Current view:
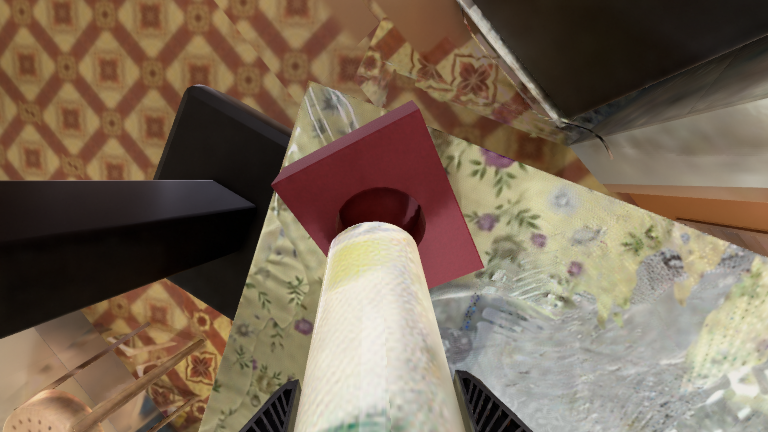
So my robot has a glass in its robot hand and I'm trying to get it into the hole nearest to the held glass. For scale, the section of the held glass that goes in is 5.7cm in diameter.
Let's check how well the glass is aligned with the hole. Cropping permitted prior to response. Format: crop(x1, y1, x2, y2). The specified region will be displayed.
crop(220, 82, 570, 432)
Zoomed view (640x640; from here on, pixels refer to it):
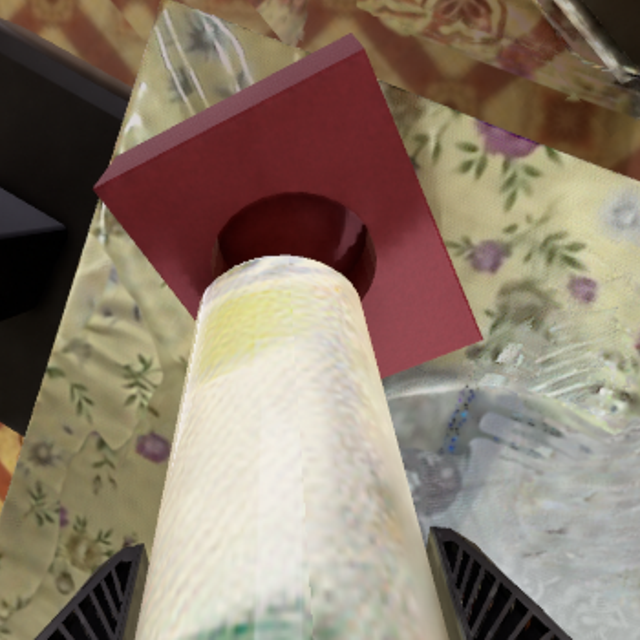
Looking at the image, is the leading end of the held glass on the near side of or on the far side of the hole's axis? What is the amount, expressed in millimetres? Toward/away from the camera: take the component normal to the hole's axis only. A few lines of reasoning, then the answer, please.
Leading end at (280,310), hole at (294,267)
Gap along the axis ≈ 9.2 mm
Pushed straight in, it lands at (280,294)
Its miss has a component of 26.9 px to the far side
Scale that way ≈ 2.32 px/mm
Offset = 26.9 / 2.32 = 11.6 mm
Answer: Far side, 11.6 mm
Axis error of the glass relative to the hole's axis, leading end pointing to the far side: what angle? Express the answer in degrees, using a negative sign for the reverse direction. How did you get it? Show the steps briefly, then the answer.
If it were straight, the glass would be seen about 38° from end-on
It's seen about 48° from end-on
Its tail end leans 48 - 38 = 10° to the far side, so its leading end points to the near side
Answer: -10
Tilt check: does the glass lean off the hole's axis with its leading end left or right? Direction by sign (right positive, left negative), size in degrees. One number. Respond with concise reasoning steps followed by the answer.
Leading end at (280,310)
50 mm back along its center line: (285,447)
If it were straight, that would be at (282,427)
The difference has a component of 1.8 px right
At about 3.74 px/mm, that's 1.8 / 3.74 = 0.5 mm
Its tail end leans asin(0.5 / 50) = 1° that way, so its leading end points left
Answer: -1
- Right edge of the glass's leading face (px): (357,307)
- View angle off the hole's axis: 33°
